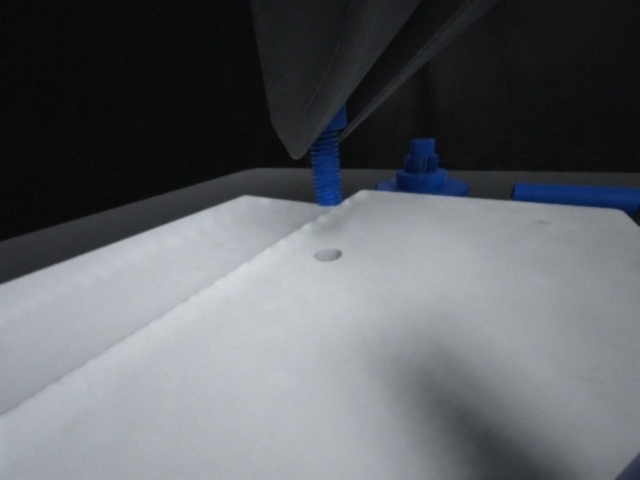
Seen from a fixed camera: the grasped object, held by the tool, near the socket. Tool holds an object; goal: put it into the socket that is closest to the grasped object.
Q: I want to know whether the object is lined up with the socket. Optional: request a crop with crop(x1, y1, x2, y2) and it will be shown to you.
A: crop(230, 100, 430, 300)
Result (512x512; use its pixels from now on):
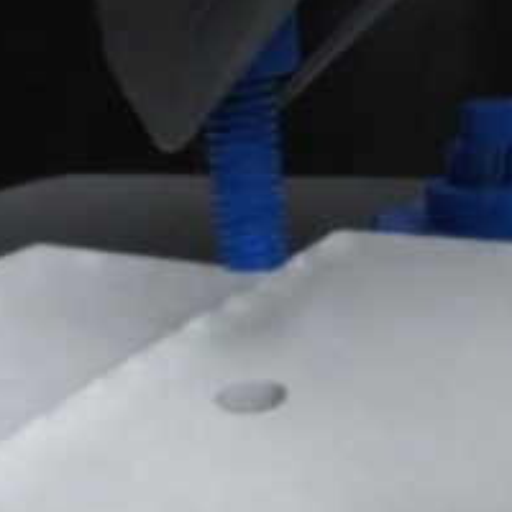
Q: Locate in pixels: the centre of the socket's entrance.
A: [250, 394]
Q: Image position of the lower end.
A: [252, 261]
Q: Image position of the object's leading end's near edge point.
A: [254, 272]
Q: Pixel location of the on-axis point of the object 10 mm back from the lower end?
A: [245, 175]
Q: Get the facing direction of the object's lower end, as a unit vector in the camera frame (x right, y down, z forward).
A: [0.09, 0.89, 0.45]
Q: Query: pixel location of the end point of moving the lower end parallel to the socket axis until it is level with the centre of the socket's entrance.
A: [262, 390]
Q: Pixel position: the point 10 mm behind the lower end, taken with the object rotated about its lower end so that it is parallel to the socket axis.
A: [246, 175]
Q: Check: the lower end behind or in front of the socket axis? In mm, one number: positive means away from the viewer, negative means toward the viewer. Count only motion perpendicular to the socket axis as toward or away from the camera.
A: 0.8
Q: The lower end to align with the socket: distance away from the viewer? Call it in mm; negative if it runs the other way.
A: -0.8
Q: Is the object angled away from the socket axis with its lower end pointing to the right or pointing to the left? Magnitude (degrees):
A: 0.2° right
